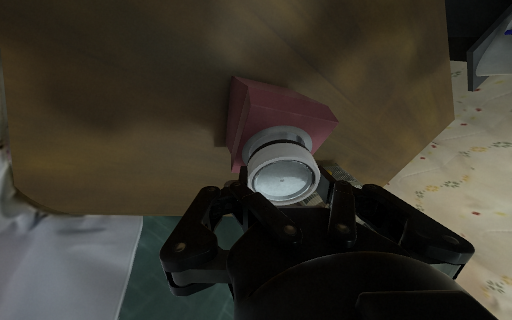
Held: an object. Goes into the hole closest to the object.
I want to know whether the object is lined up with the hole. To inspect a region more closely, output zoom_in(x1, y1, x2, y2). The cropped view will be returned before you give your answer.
zoom_in(180, 50, 330, 200)
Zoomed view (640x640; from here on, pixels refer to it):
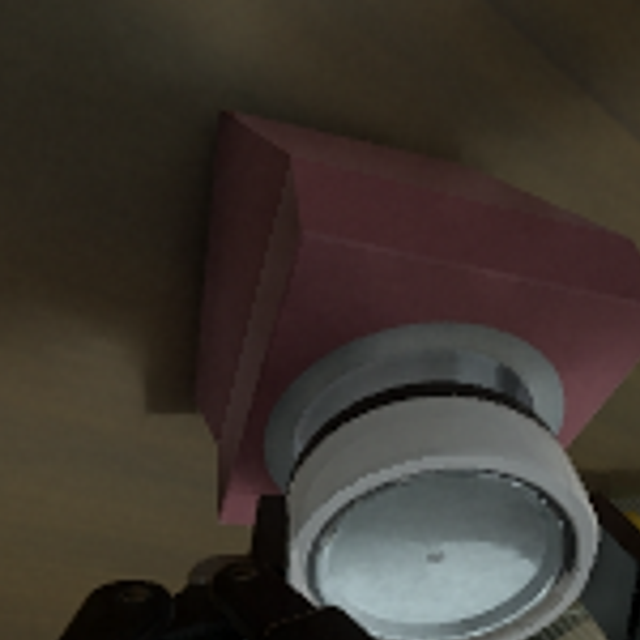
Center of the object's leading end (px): x=423, y=494
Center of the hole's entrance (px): x=413, y=442
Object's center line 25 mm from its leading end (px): x=439, y=567
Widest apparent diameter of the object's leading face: 278 px
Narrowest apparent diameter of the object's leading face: 202 px
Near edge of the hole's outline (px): x=392, y=354
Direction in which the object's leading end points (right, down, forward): [-0.03, -0.64, 0.77]
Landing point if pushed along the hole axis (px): x=404, y=413
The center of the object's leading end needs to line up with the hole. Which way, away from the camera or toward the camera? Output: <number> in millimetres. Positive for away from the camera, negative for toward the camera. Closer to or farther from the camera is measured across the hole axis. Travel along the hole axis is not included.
+13.2
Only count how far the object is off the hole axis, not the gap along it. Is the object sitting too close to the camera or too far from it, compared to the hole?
Too close
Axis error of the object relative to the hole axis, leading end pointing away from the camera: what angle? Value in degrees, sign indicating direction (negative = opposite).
+11
